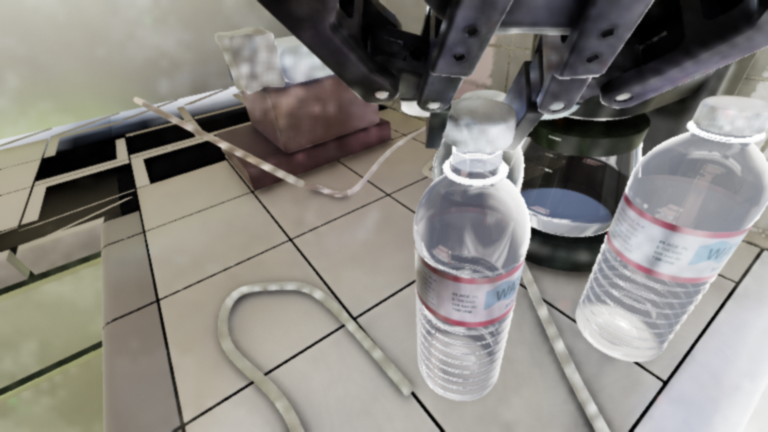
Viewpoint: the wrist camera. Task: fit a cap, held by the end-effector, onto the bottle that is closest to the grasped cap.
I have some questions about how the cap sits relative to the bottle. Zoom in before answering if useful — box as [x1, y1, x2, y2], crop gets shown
[420, 90, 540, 210]
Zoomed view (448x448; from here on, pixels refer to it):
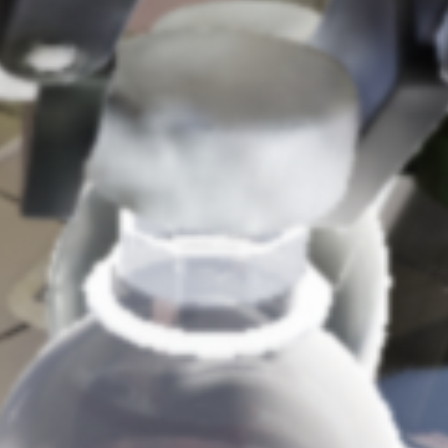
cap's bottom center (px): (210, 169)
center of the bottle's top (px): (212, 214)
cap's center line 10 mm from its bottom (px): (226, 86)
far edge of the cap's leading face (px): (216, 112)
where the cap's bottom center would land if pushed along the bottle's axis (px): (201, 261)
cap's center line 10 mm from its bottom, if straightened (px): (217, 83)
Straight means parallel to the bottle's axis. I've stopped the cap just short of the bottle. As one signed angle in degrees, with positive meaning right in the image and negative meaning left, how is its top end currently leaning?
5.3°
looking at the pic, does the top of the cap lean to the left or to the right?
right
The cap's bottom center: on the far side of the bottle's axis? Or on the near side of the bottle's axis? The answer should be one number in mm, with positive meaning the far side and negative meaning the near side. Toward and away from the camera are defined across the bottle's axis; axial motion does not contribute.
-13.3
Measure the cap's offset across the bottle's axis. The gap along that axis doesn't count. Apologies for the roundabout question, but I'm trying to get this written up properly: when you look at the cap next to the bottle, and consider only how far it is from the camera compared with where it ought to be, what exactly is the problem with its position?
It's too close to the camera
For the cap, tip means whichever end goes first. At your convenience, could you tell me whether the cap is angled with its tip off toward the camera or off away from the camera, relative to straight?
Away
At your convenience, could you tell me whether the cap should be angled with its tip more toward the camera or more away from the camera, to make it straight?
Toward
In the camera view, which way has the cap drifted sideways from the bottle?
To the left
